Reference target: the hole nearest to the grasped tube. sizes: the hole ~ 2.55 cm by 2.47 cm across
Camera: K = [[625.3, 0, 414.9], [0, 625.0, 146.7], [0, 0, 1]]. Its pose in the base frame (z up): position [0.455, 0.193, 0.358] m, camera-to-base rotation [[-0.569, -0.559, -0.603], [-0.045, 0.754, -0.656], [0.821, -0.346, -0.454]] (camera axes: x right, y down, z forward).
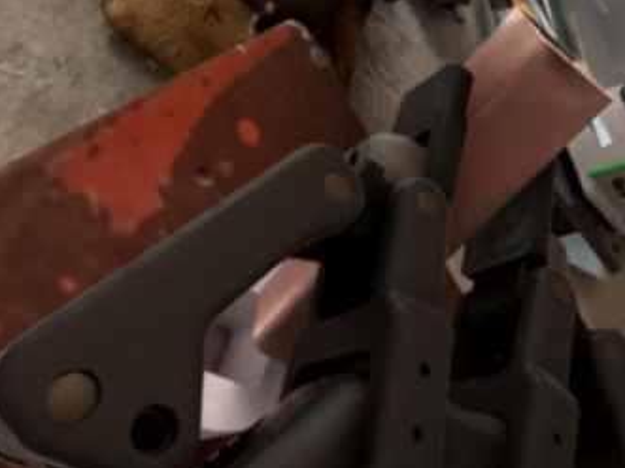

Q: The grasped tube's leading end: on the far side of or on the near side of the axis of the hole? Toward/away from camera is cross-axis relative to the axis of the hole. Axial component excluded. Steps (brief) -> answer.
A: Leading end at (292, 331), hole at (234, 330)
Gap along the axis ≈ 9.0 mm
Pushed straight in, it lands at (277, 337)
Its miss has a component of 38.4 px to the far side
Scale that way ≈ 3.26 px/mm
Offset = 38.4 / 3.26 = 11.8 mm
So: Far side

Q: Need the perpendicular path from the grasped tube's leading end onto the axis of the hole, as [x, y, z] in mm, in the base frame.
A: [12.7, 2.1, -4.0]

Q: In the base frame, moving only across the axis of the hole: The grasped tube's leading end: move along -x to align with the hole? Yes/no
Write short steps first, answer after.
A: Move toward the bottom of the picture ≈ -6.6 mm, along [-0.62, 0.78, 0.08]
Move to the far side ≈ -11.8 mm, along [-0.73, -0.61, 0.29]
x: -6.6 × -0.62 + -11.8 × -0.73 = 12.7 mm
So: No

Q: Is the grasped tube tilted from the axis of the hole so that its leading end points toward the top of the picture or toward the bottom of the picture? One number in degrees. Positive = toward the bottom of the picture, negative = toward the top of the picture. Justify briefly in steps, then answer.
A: Leading end at (292, 331)
50 mm back along its center line: (404, 216)
If it were straight, that would be at (397, 290)
The difference has a component of 67.4 px toward the top of the picture
At about 4.13 px/mm, that's 67.4 / 4.13 = 16.3 mm
Its tail end leans asin(16.3 / 50) = 19° that way, so its leading end points toward the bottom of the picture
So: 19

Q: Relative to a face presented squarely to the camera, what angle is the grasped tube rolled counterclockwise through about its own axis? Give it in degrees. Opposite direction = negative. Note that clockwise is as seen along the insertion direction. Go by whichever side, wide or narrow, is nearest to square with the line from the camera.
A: 29

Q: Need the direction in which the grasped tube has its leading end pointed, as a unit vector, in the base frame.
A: [-0.22, 0.34, -0.92]

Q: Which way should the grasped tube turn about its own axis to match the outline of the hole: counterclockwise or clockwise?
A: Counterclockwise

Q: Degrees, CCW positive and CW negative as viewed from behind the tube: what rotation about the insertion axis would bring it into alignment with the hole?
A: 2°

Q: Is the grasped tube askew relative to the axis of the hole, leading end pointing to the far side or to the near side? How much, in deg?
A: Near side, 20°

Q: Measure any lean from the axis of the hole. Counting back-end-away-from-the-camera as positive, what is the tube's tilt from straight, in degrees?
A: 20 degrees

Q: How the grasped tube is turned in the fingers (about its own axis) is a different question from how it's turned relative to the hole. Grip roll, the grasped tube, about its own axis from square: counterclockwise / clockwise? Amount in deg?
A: Clockwise, 1°

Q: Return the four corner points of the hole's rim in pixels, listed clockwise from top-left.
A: (211, 272), (285, 305), (258, 390), (175, 360)

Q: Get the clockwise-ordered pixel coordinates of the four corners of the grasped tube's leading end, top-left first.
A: (260, 283), (327, 317), (326, 383), (250, 349)

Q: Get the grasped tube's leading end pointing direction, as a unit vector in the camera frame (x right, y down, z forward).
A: [-0.64, 0.69, 0.32]

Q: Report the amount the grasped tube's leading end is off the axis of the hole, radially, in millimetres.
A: 13.5 mm
